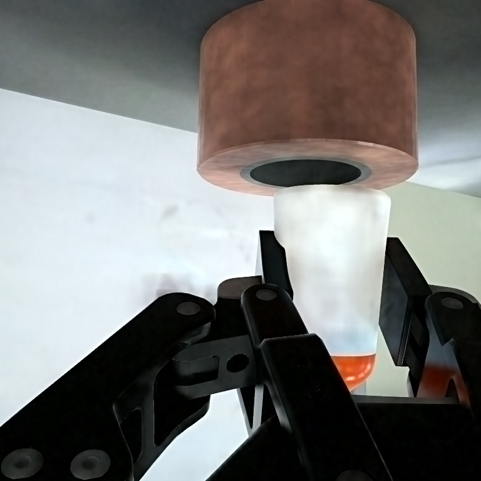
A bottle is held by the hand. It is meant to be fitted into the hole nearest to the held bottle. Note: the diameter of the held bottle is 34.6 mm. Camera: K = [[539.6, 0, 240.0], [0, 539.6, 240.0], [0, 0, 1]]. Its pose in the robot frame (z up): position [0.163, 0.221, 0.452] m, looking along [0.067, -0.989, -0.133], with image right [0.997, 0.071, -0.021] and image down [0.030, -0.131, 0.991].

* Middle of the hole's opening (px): (304, 174)
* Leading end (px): (331, 193)
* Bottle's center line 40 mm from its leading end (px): (325, 327)
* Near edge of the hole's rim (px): (303, 159)
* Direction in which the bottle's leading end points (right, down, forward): [0.05, -1.00, 0.06]
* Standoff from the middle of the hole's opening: 0.008 m
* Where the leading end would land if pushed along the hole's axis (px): (331, 166)
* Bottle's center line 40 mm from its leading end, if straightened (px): (331, 328)
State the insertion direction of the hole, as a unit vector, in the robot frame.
[0.00, 0.00, -1.00]
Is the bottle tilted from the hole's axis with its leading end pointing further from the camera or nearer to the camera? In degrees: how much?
Nearer, 4°
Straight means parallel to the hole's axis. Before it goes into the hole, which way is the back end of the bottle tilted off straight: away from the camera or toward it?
The back end is tilted 4° away from the camera.
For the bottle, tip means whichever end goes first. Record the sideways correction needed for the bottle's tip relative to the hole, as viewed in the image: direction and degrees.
Left, 2°
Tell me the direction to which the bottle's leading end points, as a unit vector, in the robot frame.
[0.03, 0.07, -1.00]
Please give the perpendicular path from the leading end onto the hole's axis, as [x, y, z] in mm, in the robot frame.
[-6.0, -10.6, 0.0]
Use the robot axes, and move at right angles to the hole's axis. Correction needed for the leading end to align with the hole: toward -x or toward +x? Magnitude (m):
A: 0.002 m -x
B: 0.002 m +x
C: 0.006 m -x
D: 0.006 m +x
C
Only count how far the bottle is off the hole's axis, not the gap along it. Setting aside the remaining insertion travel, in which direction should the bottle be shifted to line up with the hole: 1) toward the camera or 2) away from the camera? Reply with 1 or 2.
2
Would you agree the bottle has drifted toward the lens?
Yes
